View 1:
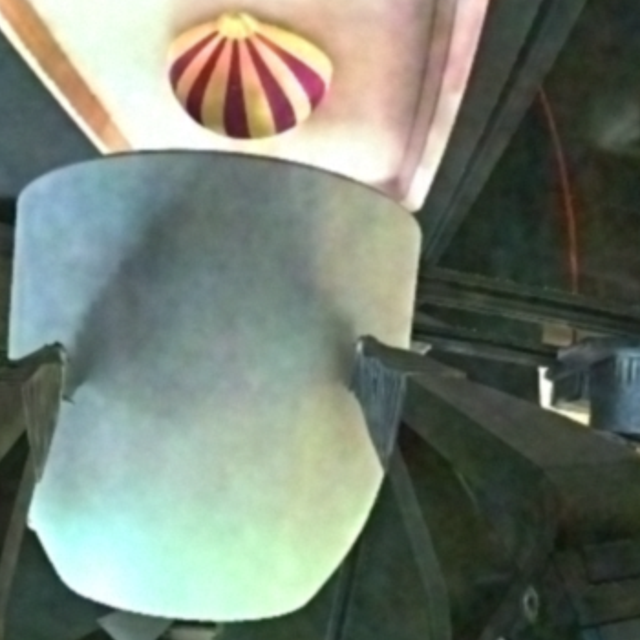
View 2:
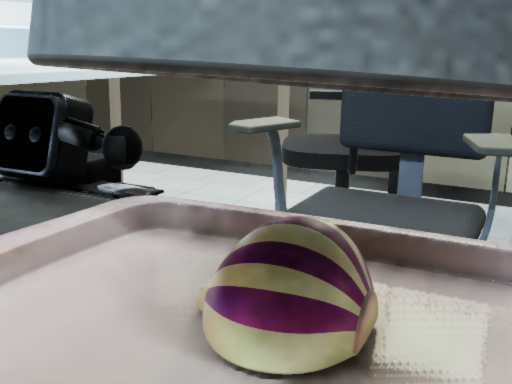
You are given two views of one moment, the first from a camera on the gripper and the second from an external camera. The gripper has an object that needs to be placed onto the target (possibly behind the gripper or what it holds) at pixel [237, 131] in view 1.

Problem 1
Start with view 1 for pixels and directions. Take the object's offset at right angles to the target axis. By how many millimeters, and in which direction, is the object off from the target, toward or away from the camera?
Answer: 2 mm toward the camera
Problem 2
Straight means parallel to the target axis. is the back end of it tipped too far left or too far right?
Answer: right
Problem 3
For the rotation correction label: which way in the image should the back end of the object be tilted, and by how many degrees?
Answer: Left, 5°
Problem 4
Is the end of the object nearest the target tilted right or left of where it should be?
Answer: left
